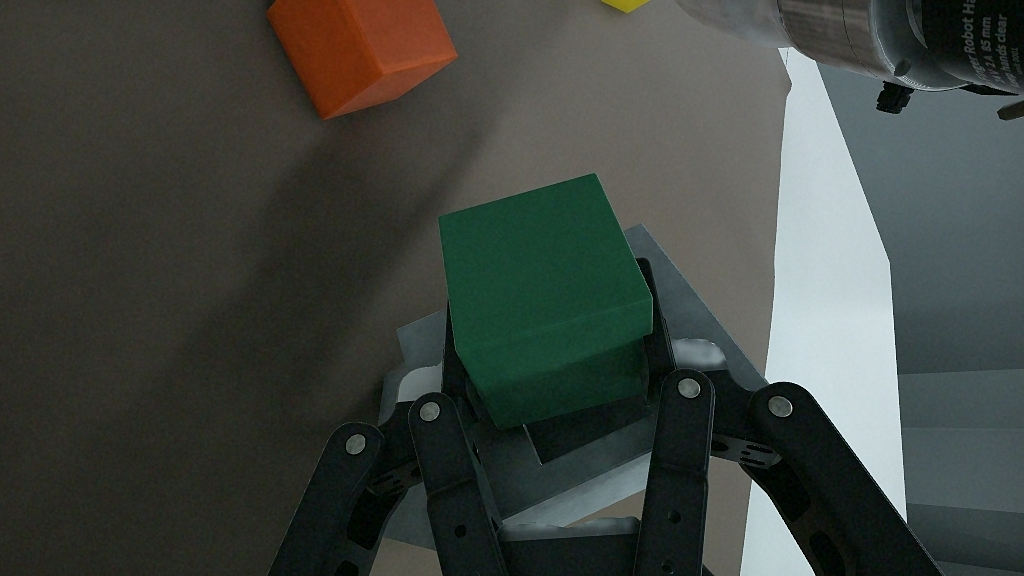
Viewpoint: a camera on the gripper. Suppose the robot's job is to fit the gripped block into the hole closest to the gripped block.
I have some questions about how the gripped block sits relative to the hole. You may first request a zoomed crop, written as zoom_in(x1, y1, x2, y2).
zoom_in(400, 116, 860, 576)
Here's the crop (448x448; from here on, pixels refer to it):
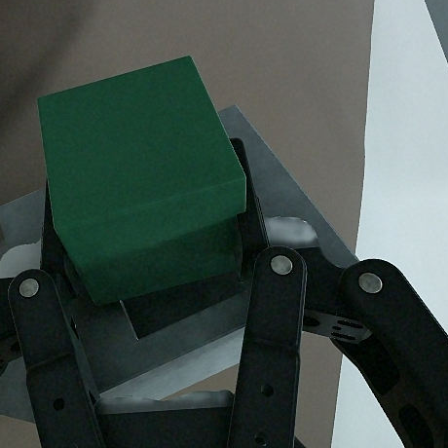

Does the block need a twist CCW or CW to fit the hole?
It needs a 10° twist CCW.

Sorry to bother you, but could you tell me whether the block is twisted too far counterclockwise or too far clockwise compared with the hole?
Clockwise

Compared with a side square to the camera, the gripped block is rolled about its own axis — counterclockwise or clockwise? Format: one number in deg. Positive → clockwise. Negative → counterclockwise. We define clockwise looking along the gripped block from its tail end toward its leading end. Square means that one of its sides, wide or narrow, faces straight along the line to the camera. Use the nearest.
-1

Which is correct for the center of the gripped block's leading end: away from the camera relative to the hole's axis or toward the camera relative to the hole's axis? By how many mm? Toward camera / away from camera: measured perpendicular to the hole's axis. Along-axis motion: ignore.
Away, 7 mm

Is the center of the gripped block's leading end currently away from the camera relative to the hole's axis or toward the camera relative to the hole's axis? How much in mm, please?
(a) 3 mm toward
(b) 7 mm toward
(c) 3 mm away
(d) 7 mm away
d

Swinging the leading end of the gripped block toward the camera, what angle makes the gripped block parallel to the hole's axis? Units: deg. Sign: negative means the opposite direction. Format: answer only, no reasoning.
-1

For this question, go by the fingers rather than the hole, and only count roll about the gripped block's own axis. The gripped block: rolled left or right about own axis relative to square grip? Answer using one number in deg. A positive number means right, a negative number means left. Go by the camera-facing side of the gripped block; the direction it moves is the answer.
+9

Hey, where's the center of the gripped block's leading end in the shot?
[152, 224]

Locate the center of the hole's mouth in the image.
[176, 240]

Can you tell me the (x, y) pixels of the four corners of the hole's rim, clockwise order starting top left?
[83, 214], [209, 158], [285, 272], [136, 340]

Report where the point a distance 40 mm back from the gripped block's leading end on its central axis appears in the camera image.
[134, 151]

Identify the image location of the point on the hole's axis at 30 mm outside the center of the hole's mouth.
[165, 191]

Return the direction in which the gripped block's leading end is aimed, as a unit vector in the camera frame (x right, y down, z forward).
[0.19, 0.60, 0.77]

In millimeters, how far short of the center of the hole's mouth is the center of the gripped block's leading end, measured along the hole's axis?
2 mm

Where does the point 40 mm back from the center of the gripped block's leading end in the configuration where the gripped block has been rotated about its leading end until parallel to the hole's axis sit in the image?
[132, 153]

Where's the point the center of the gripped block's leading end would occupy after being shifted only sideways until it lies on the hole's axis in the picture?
[175, 237]

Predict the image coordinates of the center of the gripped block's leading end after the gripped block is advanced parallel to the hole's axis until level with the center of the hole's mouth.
[153, 227]
